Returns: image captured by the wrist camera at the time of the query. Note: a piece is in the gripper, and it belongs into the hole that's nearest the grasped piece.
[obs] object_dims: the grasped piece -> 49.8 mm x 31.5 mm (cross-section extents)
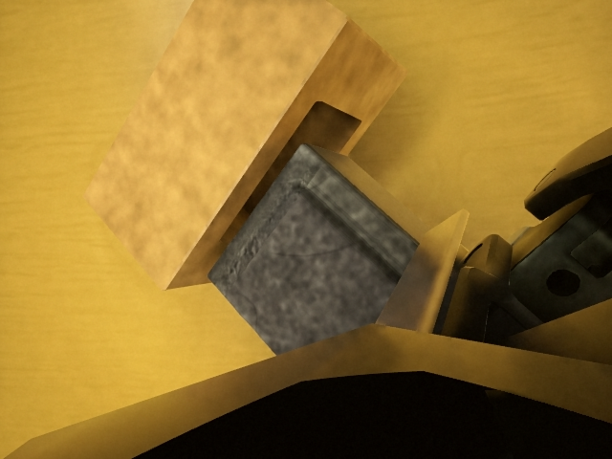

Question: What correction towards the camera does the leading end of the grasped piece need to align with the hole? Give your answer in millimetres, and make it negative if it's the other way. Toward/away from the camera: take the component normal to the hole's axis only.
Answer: -3.0
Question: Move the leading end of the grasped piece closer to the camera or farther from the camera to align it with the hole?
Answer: farther
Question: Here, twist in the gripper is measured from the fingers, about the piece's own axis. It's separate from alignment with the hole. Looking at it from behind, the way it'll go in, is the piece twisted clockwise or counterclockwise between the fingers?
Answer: counterclockwise
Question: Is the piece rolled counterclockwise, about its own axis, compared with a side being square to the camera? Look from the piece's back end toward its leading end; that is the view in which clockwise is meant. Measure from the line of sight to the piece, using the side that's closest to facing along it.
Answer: yes
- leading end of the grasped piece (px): (277, 212)
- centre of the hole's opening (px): (292, 179)
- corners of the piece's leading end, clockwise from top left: (300, 139), (346, 154), (259, 268), (202, 276)
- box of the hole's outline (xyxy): [216, 98, 362, 243]
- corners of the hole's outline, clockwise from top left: (317, 98), (362, 121), (274, 240), (216, 243)
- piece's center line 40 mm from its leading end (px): (370, 305)
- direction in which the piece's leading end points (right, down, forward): [-0.67, -0.66, 0.34]
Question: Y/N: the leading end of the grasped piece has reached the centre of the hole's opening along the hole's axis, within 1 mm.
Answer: no
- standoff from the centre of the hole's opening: 5.3 mm
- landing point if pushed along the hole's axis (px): (266, 202)
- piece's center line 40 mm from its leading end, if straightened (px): (371, 304)
